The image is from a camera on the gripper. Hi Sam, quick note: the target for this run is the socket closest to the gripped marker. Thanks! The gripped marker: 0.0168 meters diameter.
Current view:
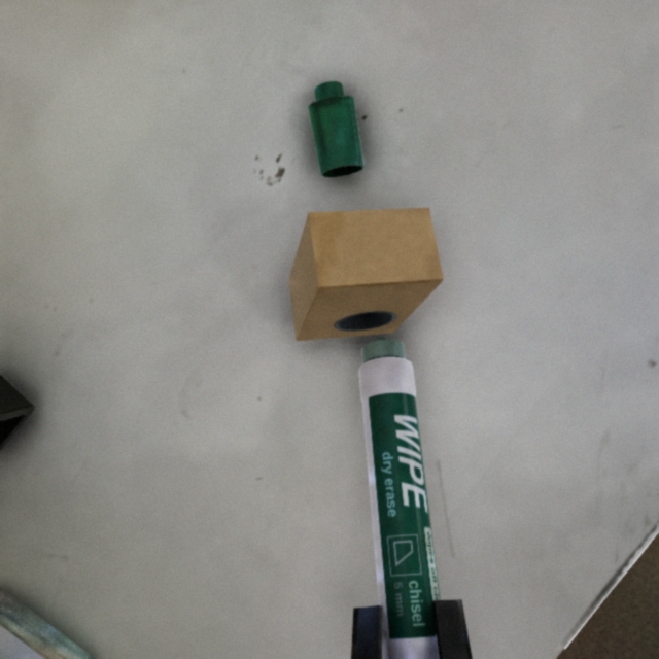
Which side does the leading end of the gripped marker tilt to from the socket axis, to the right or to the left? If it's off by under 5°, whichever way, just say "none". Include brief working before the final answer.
Leading end at (381,336)
50 mm back along its center line: (398,498)
If it were straight, that would be at (408,499)
The difference has a component of 9.8 px to the left
At about 3.48 px/mm, that's 9.8 / 3.48 = 2.8 mm
Its rear end leans asin(2.8 / 50) = 3° that way, so its leading end points to the right
Answer: none
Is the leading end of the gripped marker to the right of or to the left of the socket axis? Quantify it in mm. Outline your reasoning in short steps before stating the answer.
Leading end at (381,336), socket at (365,321)
Gap along the axis ≈ 4.7 mm
Pushed straight in, it lands at (379,322)
Its miss has a component of 13.6 px to the right
Scale that way ≈ 3.17 px/mm
Offset = 13.6 / 3.17 = 4.3 mm
Answer: 4.3 mm right
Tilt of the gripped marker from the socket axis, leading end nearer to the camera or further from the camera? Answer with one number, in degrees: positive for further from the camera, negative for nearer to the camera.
+9
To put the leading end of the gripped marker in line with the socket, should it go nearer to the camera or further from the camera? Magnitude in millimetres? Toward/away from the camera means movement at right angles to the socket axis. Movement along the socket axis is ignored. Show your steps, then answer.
Leading end at (381,336), socket at (365,321)
Gap along the axis ≈ 4.7 mm
Pushed straight in, it lands at (379,322)
Its miss has a component of 3.1 px further from the camera
Scale that way ≈ 0.85 px/mm
Offset = 3.1 / 0.85 = 3.6 mm
Answer: 3.6 mm nearer
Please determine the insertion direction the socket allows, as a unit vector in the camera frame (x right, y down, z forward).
[-0.13, -0.95, 0.27]
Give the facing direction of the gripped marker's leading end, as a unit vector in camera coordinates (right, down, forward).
[-0.06, -0.91, 0.42]
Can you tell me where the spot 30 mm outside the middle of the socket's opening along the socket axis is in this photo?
(380,416)
